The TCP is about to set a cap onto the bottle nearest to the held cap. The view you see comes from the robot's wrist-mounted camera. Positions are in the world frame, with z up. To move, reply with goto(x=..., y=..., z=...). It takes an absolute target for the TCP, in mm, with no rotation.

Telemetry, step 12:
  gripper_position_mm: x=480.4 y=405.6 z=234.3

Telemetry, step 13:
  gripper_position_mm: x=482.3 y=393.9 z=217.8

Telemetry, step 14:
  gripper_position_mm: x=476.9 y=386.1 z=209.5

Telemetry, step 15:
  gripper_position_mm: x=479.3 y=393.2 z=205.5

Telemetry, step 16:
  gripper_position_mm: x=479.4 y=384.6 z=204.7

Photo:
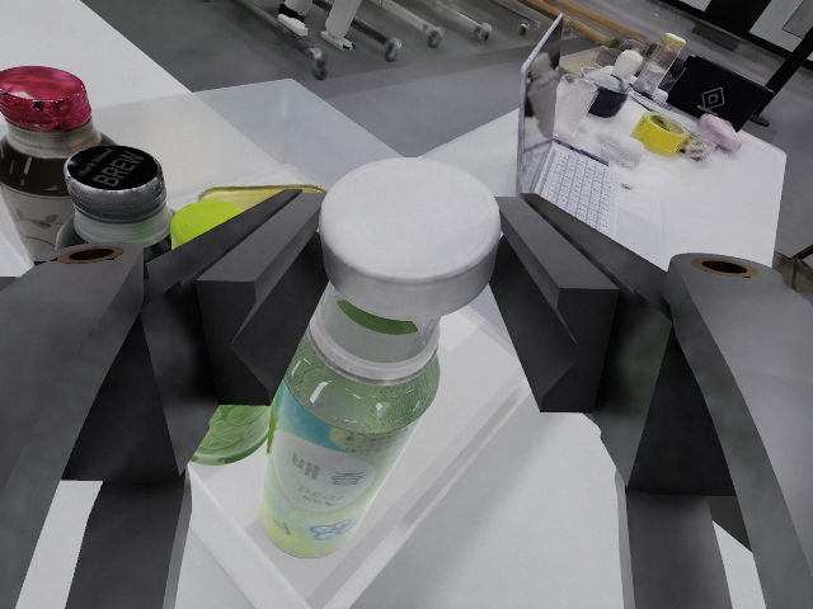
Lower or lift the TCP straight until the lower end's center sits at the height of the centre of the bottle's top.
goto(x=479.4, y=384.6, z=181.5)
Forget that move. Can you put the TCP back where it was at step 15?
goto(x=479.3, y=393.2, z=205.5)
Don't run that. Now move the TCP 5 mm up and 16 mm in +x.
goto(x=495.4, y=384.6, z=209.7)
